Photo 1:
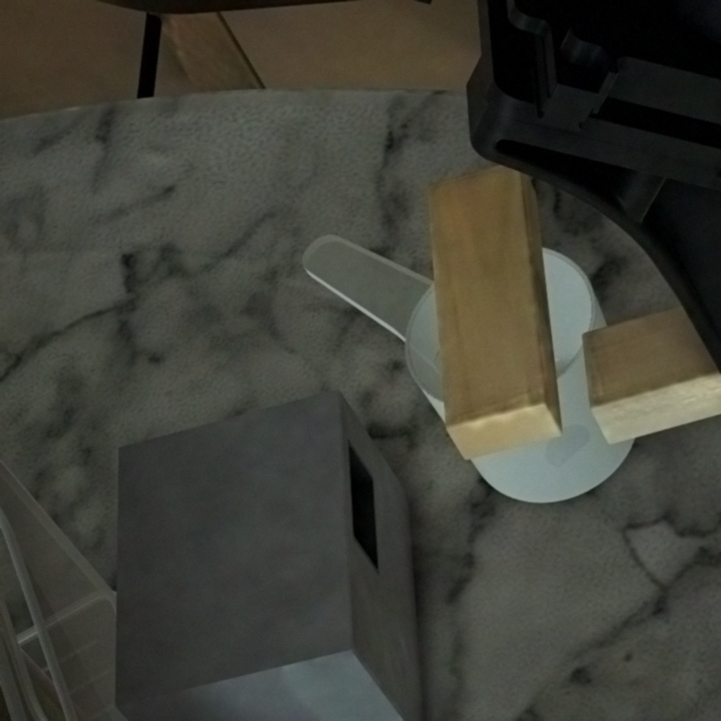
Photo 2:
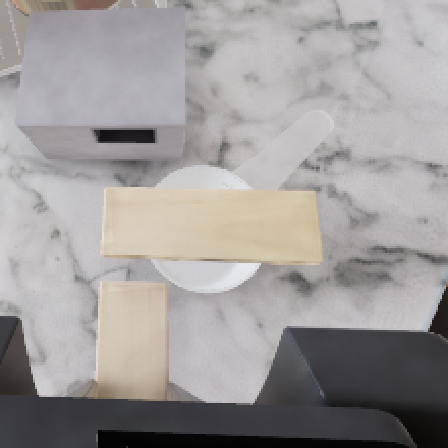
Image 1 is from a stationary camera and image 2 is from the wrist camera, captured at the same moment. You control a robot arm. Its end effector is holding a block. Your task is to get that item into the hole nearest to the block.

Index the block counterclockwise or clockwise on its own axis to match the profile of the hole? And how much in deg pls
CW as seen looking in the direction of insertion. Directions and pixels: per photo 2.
5° counterclockwise
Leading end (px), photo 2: [133, 282]
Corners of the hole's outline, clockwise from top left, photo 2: [92, 129], [153, 129], [154, 142], [98, 142]
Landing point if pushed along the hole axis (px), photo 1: [342, 454]
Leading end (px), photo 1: [594, 389]
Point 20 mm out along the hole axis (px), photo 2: [123, 178]
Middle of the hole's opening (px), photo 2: [124, 136]
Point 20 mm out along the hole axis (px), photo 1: [441, 487]
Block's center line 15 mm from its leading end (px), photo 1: [655, 371]
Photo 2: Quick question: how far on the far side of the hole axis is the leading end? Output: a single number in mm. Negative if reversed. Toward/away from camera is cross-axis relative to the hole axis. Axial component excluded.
-13.8
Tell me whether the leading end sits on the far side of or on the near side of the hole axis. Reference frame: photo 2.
Near side
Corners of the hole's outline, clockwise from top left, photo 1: [348, 443], [372, 479], [377, 570], [353, 535]
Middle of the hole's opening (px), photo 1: [363, 506]
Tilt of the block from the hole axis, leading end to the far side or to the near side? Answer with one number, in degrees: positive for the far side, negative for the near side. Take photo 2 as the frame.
1
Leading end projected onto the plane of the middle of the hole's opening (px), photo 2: [138, 125]
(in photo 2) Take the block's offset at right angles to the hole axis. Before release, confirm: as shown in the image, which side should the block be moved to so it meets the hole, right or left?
Left
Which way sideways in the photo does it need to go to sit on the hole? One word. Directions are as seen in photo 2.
left
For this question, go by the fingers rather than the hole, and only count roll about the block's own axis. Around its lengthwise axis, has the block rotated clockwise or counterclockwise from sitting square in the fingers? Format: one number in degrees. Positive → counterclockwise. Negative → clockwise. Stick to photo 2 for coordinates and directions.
1
